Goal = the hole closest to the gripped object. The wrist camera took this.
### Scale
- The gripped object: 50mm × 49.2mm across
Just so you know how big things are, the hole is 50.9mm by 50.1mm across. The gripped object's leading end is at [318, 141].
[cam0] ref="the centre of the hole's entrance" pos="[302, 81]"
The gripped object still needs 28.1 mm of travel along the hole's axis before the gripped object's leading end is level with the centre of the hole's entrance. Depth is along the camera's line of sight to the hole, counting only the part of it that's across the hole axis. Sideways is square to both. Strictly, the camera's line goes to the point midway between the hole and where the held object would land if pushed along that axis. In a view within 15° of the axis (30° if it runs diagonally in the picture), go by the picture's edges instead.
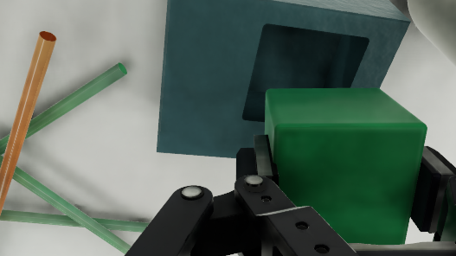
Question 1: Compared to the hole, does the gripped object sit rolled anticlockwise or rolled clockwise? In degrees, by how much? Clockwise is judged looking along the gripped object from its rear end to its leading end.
10° anticlockwise
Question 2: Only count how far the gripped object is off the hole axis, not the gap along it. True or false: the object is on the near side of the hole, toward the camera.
False
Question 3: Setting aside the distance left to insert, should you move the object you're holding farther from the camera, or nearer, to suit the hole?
Nearer
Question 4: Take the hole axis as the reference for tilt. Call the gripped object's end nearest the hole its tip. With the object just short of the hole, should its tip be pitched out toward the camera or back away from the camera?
Out toward the camera
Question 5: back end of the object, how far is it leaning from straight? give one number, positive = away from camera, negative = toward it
-18°
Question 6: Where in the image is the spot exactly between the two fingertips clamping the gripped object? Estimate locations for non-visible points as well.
[325, 154]
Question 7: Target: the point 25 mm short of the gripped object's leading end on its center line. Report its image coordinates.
[329, 164]
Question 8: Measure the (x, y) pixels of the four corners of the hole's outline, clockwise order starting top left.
[263, 23], [370, 38], [333, 128], [241, 119]
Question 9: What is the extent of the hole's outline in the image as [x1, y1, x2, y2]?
[241, 23, 370, 128]
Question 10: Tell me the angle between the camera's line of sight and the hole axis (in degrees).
33
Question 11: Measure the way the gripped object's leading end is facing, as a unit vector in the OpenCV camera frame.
[0.01, -0.42, 0.91]
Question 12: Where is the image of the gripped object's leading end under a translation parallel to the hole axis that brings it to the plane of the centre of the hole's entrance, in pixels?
[304, 107]
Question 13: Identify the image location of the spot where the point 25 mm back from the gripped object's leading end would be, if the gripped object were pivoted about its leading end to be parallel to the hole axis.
[333, 179]
